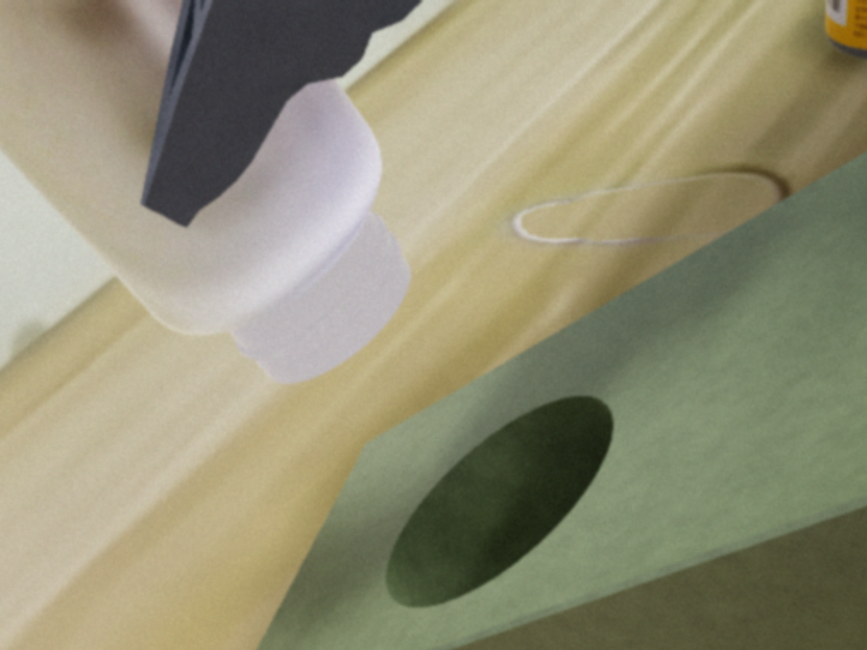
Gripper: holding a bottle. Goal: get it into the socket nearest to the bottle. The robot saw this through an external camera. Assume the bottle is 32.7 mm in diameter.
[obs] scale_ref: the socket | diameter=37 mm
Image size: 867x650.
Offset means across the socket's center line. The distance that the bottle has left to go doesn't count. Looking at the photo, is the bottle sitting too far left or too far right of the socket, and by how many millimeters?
Too far right, 1 mm
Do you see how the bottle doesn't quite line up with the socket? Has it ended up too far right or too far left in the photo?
It's ended up too far right.
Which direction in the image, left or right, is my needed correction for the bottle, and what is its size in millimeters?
Left, 1 mm
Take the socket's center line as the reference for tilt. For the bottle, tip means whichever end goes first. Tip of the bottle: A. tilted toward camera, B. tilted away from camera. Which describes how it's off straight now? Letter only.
B
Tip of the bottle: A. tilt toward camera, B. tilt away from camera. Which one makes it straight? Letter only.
A
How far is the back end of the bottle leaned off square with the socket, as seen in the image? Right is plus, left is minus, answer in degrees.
4°
